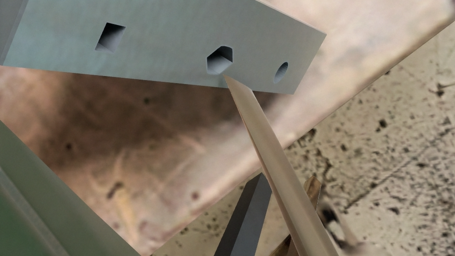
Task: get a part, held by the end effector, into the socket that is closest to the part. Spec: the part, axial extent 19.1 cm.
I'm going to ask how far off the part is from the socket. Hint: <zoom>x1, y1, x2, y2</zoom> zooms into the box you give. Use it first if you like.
<zoom>170, 30, 380, 240</zoom>
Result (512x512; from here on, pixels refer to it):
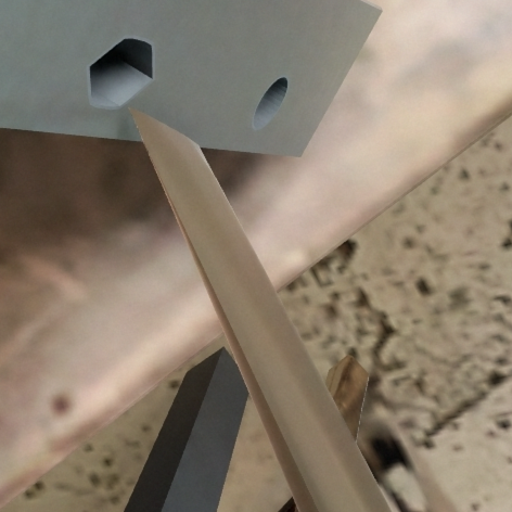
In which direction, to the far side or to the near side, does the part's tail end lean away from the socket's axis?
near side
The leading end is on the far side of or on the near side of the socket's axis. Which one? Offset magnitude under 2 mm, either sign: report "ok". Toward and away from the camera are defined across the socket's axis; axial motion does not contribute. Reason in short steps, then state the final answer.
Leading end at (164, 126), socket at (122, 73)
Gap along the axis ≈ 3.8 mm
Pushed straight in, it lands at (140, 111)
Its miss has a component of 35.0 px to the far side
Scale that way ≈ 3.65 px/mm
Offset = 35.0 / 3.65 = 9.6 mm
Answer: far side
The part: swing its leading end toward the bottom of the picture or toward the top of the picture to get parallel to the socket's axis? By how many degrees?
24° down
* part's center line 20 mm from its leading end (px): (222, 250)
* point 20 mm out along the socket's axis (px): (263, 160)
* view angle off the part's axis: 49°
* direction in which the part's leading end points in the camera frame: [-0.31, -0.74, 0.60]
